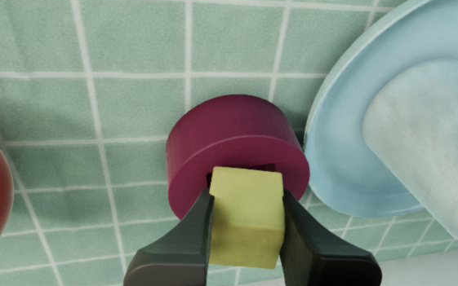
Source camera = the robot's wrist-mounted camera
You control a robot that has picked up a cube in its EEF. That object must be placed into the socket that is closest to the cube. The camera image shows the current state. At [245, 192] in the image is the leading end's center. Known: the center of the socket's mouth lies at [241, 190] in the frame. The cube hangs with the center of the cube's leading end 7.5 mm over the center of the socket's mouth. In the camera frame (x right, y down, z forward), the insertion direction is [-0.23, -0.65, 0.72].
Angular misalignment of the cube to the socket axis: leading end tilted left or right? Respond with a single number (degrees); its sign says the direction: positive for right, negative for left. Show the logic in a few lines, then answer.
Leading end at [245, 192]
30 mm back along its center line: [241, 241]
If it were straight, that would be at [258, 240]
The difference has a component of 16.0 px left
At about 2.17 px/mm, that's 16.0 / 2.17 = 7.4 mm
Its rear end leans asin(7.4 / 30) = 14° that way, so its leading end points right
Answer: 14
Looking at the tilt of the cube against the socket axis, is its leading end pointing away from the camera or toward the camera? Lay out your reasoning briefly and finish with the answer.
Leading end at [245, 192]
30 mm back along its center line: [241, 241]
If it were straight, that would be at [258, 240]
The difference has a component of 2.3 px toward the camera
At about 1.19 px/mm, that's 2.3 / 1.19 = 1.9 mm
Its rear end leans asin(1.9 / 30) = 4° that way, so its leading end points away from the camera
Answer: Away
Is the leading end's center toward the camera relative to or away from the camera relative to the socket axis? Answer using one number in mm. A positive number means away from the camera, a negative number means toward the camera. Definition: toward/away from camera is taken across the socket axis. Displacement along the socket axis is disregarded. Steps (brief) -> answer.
Leading end at [245, 192], socket at [241, 190]
Gap along the axis ≈ 7.5 mm
Pushed straight in, it lands at [242, 182]
Its miss has a component of 8.2 px toward the camera
Scale that way ≈ 1.2 px/mm
Offset = 8.2 / 1.2 = 6.8 mm
Answer: -6.8
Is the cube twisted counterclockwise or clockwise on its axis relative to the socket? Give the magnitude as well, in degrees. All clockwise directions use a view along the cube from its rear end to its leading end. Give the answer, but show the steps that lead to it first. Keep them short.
Across its leading end, its midline runs from [212, 189] to [277, 195]
Matched to the socket, that would run from [212, 191] to [278, 193]
So it's rolled about 5° clockwise
Answer: 5° clockwise
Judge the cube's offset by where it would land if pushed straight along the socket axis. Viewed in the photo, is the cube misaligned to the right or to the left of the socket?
Right
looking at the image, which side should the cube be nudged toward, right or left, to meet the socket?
left
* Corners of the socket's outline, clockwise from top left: [205, 173], [275, 162], [272, 205], [211, 216]
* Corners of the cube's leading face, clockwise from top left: [213, 166], [282, 172], [273, 215], [211, 210]
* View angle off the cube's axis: 48°
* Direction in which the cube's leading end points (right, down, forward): [0.02, -0.65, 0.76]
